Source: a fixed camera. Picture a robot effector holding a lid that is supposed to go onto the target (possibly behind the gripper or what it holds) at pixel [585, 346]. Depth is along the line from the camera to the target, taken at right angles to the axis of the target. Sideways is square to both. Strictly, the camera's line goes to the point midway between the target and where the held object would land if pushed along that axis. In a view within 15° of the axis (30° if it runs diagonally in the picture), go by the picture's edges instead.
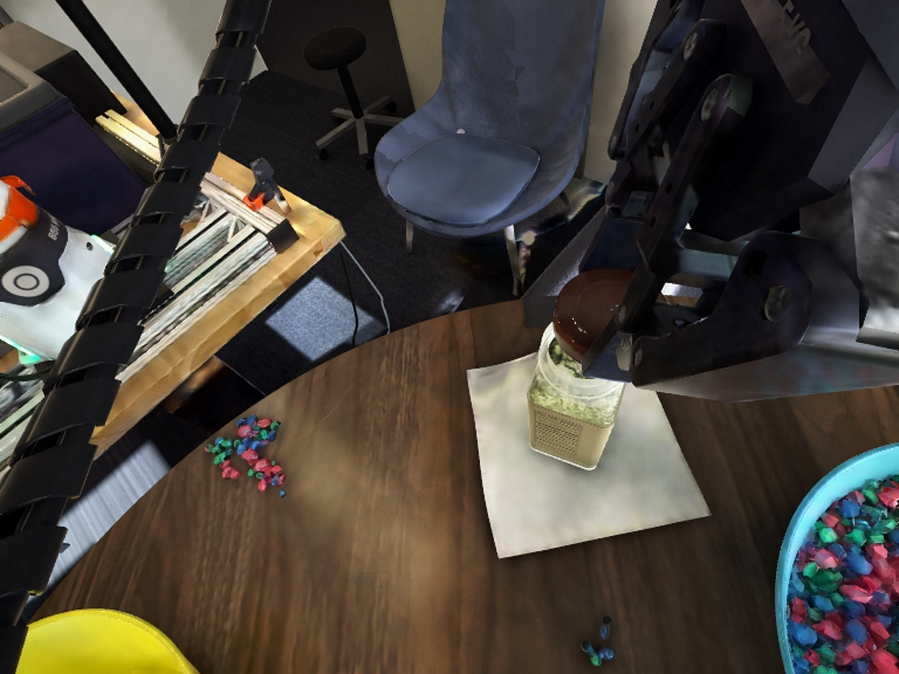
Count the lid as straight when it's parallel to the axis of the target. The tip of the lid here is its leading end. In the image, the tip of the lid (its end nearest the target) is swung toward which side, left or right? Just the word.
left
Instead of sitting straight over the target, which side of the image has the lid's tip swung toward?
Left
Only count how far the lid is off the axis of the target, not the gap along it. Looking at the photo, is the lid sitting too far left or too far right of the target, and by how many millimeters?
Too far right, 6.6 mm
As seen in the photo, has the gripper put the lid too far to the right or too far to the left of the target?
It has put it too far to the right.
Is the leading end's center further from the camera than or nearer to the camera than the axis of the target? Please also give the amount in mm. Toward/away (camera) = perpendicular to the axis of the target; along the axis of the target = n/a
Further, 9.2 mm
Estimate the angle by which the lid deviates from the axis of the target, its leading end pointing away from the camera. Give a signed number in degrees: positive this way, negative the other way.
1
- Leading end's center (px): (606, 325)
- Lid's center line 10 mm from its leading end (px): (610, 312)
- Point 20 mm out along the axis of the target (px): (590, 320)
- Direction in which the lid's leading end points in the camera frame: [0.14, 0.50, 0.85]
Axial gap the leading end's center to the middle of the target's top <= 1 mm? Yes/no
No
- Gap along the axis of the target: 5.4 mm
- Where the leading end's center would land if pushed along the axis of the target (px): (604, 332)
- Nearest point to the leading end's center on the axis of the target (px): (586, 340)
